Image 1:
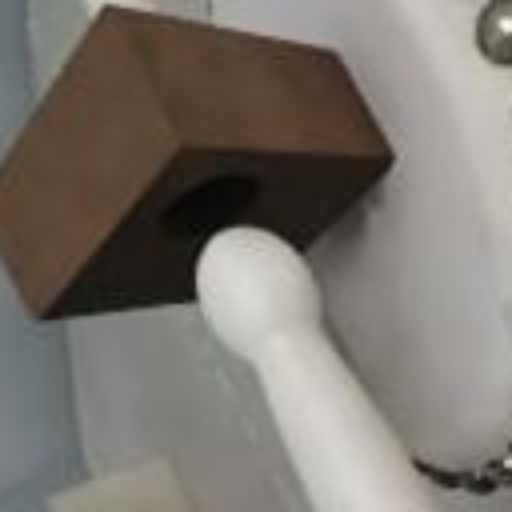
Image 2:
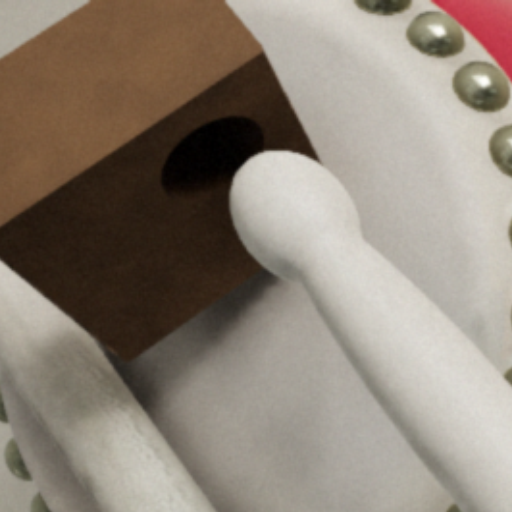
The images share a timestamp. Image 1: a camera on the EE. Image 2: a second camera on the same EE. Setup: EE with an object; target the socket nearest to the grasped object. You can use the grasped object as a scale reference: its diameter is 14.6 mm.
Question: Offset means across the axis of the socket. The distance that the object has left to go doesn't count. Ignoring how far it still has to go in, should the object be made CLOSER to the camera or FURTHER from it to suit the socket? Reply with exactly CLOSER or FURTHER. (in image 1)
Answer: FURTHER
